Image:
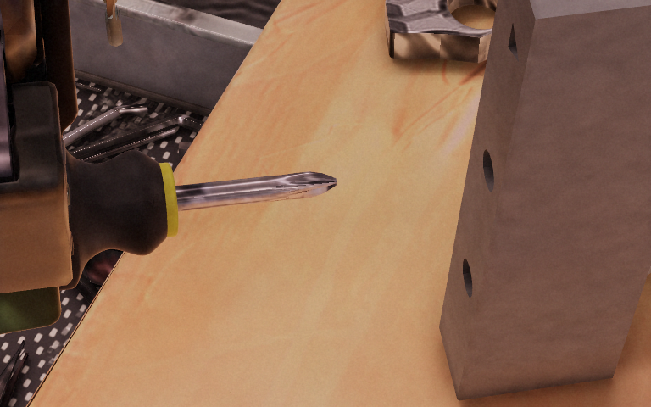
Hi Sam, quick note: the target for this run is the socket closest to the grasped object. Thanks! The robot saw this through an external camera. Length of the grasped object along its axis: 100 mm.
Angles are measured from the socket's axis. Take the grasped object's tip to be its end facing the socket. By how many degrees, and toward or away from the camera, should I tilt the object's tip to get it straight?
2 degrees, toward the camera.
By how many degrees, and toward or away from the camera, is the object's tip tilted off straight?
2 degrees, away from the camera.
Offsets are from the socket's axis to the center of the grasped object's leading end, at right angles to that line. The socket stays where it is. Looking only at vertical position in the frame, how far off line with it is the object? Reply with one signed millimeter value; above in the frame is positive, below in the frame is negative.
+2 mm
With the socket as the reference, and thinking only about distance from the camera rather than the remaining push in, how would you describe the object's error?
Closer to the camera than the target
